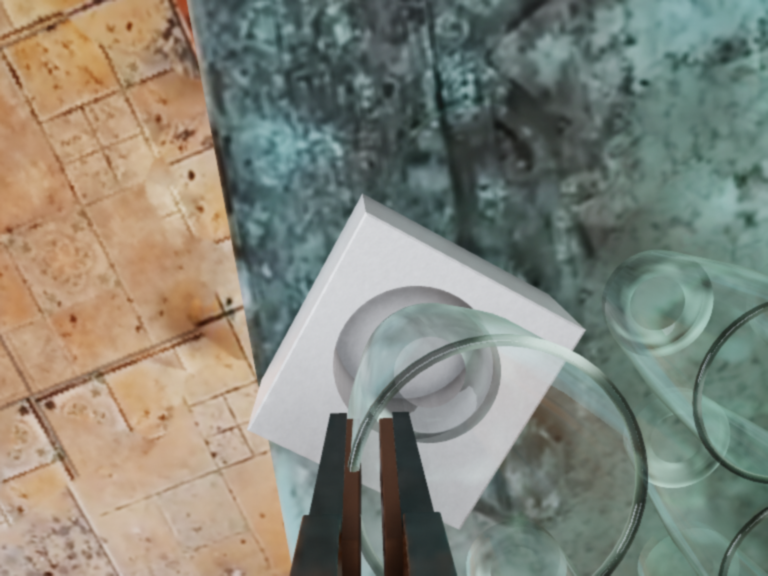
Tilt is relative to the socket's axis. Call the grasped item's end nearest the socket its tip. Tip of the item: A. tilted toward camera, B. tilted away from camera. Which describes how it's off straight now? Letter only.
B
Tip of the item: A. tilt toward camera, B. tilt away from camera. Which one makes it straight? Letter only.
A
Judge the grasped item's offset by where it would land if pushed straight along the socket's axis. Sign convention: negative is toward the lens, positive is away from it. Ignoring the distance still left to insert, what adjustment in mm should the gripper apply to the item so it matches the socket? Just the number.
5
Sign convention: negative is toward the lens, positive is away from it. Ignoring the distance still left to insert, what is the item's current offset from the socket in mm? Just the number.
-5
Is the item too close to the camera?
Yes.
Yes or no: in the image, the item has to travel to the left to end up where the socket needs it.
Yes
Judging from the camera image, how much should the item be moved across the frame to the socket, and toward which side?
4 mm toward the left
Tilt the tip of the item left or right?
Right
